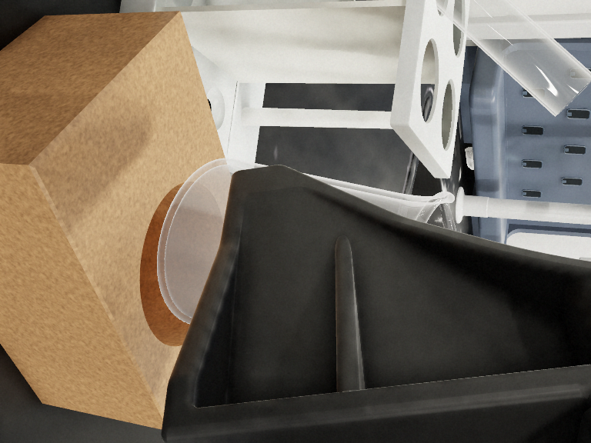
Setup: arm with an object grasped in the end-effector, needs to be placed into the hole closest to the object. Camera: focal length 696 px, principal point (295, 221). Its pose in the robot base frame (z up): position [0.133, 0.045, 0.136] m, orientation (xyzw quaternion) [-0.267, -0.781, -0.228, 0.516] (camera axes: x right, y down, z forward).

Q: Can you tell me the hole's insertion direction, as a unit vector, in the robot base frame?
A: [0.00, 0.00, -1.00]
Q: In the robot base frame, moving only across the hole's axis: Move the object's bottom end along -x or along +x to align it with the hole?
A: +x
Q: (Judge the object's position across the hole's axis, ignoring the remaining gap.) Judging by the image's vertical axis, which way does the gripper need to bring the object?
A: Down
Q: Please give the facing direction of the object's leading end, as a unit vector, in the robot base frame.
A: [-0.15, -0.05, -0.99]
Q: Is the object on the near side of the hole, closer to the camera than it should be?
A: Yes
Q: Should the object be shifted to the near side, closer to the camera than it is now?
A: No
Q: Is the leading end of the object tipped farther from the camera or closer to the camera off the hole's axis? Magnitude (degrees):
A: 4 degrees farther
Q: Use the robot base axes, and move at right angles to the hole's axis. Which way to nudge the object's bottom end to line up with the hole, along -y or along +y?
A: +y
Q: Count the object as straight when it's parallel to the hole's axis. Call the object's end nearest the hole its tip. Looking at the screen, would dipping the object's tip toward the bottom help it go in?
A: Yes
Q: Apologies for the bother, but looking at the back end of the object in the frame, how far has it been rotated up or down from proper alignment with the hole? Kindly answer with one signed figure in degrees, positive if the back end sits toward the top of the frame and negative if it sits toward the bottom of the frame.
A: -8°
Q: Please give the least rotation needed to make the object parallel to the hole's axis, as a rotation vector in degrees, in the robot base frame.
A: [3, -9, 0]
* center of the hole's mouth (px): (187, 263)
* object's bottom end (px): (204, 238)
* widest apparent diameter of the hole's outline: 166 px
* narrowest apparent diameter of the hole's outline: 83 px
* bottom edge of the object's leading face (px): (185, 317)
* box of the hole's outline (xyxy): [139, 181, 225, 345]
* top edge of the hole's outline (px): (196, 182)
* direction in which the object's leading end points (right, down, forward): [-0.88, -0.21, 0.43]
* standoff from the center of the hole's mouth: 7.1 mm
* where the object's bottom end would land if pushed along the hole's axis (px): (180, 236)
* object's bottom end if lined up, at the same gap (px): (210, 266)
